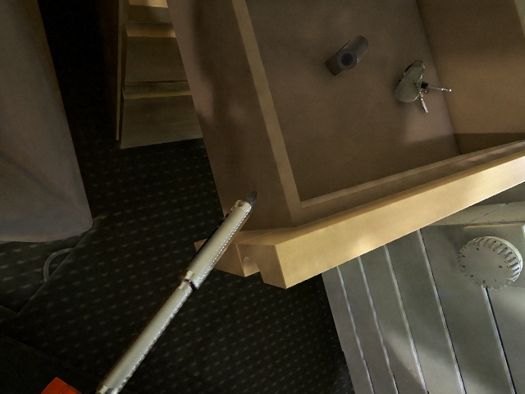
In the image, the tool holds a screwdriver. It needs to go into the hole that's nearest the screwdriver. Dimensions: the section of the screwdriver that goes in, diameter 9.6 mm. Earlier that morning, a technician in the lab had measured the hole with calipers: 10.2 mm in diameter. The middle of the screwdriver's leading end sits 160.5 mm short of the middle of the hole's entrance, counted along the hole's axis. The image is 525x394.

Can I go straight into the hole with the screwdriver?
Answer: Not yet. Swing the screwdriver's tail end 3.0° left and 3.4° down in the image, pivoting on its leading end. Move the screwdriver 4.9 mm left and 9.2 mm up in the image. Then guide it straight in.
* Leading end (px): (255, 191)
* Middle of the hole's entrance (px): (346, 59)
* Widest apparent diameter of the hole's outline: 13 px
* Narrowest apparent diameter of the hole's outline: 12 px
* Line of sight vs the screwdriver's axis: 49.3°
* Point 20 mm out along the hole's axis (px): (338, 69)
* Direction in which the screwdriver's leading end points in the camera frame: [0.44, -0.62, 0.65]
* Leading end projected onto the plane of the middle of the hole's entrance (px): (350, 71)
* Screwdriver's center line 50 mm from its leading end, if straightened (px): (197, 265)
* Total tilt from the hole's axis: 4.5°
